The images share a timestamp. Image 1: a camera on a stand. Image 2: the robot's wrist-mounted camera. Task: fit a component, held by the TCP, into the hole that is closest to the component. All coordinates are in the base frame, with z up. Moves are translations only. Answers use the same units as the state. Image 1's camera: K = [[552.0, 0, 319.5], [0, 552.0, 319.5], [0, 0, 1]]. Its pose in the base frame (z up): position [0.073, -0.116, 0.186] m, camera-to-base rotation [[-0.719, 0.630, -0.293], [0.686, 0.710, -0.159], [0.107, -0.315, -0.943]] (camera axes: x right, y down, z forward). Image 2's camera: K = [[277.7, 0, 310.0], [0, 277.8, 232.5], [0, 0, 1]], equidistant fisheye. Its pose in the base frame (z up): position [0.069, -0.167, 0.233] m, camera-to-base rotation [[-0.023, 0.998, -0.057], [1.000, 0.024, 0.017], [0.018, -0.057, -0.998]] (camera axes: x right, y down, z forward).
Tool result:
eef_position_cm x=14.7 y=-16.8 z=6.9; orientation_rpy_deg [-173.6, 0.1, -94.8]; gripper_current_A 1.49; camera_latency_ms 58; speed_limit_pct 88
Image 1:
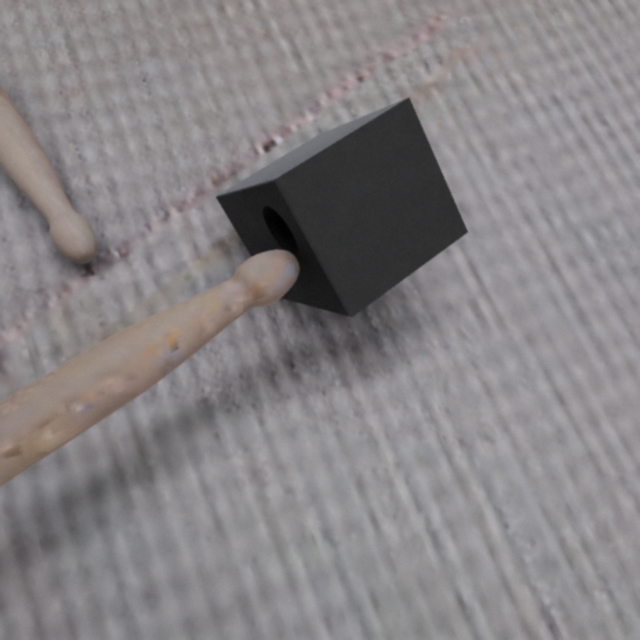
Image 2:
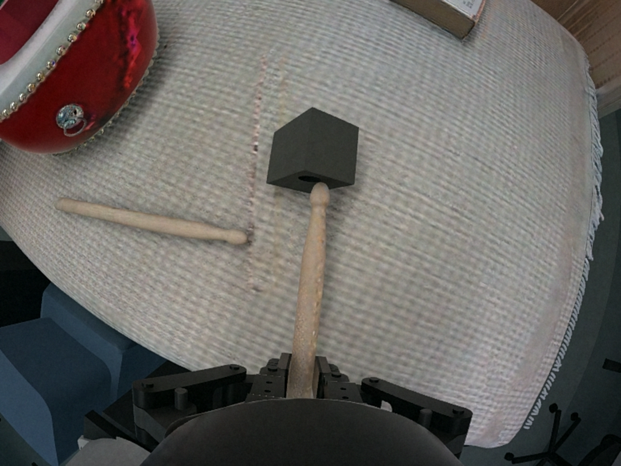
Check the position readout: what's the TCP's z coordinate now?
6.9
